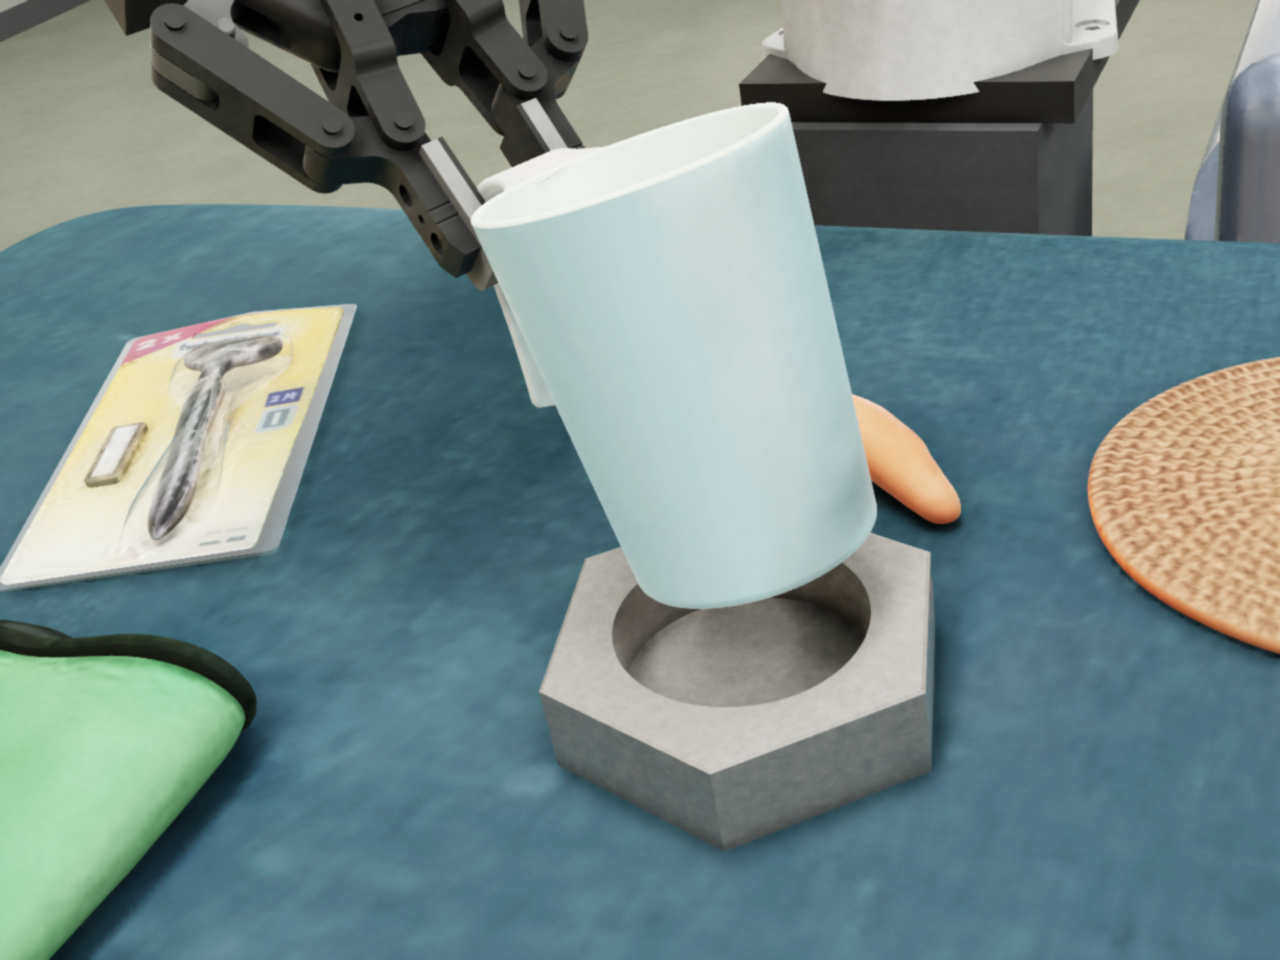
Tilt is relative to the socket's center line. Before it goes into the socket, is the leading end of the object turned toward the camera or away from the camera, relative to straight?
toward
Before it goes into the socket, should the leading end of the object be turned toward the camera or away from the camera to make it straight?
away
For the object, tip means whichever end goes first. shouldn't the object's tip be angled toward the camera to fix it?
no
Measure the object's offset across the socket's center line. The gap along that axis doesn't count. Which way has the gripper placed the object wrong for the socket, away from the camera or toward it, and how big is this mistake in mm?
Away from the camera, 5.0 mm.
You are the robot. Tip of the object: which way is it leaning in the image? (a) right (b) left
a
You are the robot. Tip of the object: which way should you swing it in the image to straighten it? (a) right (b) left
b
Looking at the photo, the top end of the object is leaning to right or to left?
left
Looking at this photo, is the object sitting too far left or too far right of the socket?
It's sitting too far right.
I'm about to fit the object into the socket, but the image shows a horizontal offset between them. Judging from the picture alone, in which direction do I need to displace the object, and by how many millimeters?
Left, 7.3 mm.
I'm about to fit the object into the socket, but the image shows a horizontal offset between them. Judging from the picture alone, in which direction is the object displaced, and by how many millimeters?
Right, 7.3 mm.
